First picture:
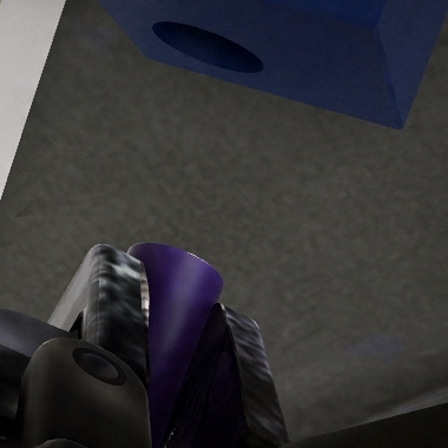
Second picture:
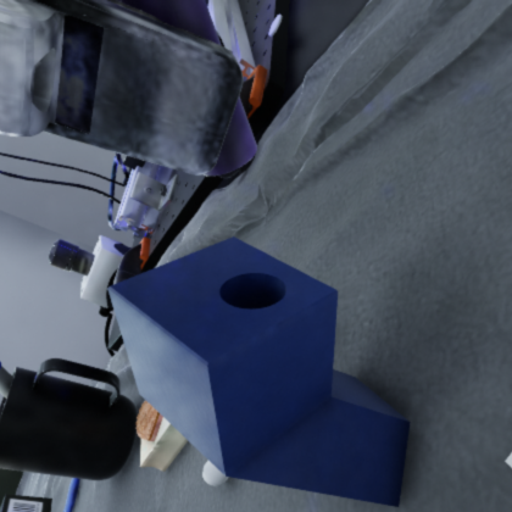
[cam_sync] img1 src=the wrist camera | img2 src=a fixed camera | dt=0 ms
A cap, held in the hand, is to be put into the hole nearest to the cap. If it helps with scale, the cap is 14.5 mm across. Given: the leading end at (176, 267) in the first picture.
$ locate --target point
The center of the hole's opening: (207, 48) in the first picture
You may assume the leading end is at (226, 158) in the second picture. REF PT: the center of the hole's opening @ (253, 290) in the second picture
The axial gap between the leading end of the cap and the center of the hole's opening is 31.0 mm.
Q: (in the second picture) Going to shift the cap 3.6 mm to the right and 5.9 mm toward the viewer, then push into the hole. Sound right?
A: No. Swing the cap's back end 17° to the right and 7° away from the viewer, pivoting on its leading end. Then make that move, and push it straight in.
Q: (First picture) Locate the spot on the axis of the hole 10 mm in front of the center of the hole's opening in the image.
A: (183, 113)
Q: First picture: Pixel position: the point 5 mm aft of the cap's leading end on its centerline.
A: (163, 298)
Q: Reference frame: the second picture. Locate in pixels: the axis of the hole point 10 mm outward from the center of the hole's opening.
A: (250, 254)
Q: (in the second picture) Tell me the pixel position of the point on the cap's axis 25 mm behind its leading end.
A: (174, 31)
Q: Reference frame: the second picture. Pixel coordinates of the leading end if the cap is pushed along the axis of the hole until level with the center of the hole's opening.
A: (238, 278)
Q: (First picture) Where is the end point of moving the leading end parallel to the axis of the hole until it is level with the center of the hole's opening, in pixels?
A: (253, 61)
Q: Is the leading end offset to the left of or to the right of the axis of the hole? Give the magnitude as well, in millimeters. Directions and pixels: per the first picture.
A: Right, 6.7 mm
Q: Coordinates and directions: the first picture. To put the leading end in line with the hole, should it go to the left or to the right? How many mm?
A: Left, 6.7 mm
